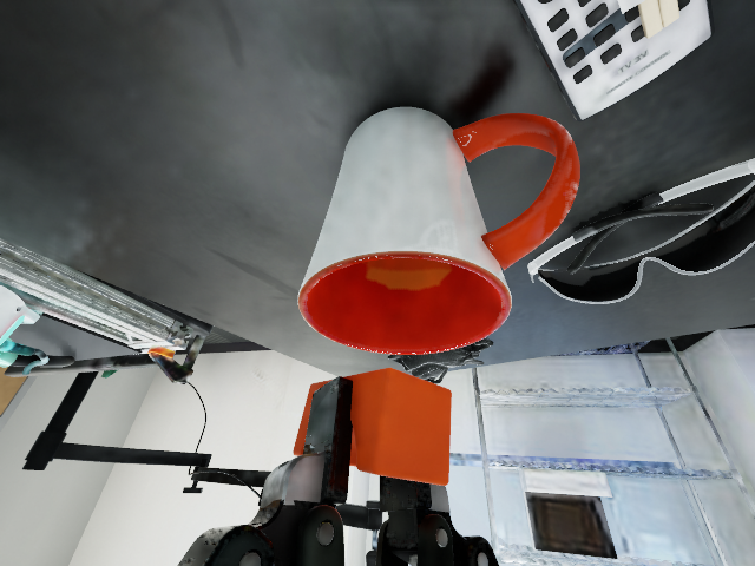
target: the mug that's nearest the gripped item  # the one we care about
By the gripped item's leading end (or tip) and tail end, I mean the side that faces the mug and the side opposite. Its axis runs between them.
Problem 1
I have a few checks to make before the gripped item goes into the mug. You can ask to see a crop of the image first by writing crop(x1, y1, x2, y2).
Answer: crop(240, 96, 710, 566)
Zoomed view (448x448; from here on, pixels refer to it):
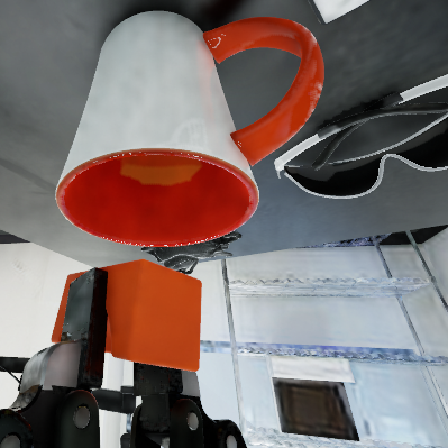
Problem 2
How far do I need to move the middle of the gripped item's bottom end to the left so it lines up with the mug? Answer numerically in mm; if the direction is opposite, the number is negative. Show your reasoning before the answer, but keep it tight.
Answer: Leading end at (126, 276), mug at (154, 212)
Gap along the axis ≈ 26.8 mm
Pushed straight in, it lands at (129, 220)
Its miss has a component of 24.4 px to the left
Scale that way ≈ 2.11 px/mm
Offset = 24.4 / 2.11 = 11.6 mm
So: -11.6
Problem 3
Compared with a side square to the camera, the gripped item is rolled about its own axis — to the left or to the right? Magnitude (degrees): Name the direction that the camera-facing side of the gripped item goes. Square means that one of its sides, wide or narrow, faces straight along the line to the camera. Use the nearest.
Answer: 33° right
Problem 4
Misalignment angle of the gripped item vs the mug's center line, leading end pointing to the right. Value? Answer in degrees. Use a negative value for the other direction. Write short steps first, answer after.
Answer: Leading end at (126, 276)
20 mm back along its center line: (118, 327)
If it were straight, that would be at (123, 327)
The difference has a component of 5.6 px to the left
At about 2.5 px/mm, that's 5.6 / 2.5 = 2.2 mm
Its tail end leans asin(2.2 / 20) = 6° that way, so its leading end points to the right
So: +6
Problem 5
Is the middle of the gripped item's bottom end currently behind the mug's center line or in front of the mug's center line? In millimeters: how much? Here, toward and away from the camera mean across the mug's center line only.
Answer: 9.0 mm behind
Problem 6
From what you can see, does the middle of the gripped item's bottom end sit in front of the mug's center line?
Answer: no
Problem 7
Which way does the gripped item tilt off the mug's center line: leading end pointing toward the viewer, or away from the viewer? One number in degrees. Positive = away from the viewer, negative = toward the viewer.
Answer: -3
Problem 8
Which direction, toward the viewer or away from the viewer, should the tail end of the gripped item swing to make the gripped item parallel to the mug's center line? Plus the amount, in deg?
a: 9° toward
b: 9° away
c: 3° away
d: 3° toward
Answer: d
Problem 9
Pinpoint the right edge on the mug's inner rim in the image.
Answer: (246, 215)
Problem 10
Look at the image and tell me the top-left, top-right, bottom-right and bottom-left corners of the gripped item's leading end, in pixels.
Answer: (67, 273), (142, 257), (203, 279), (116, 288)
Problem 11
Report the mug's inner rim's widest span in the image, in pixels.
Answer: 188
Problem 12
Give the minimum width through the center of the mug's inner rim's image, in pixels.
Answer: 89
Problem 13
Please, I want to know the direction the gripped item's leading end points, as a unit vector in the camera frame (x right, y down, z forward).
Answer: [0.16, -0.85, 0.51]
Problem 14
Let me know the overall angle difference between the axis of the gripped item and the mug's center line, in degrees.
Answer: 7
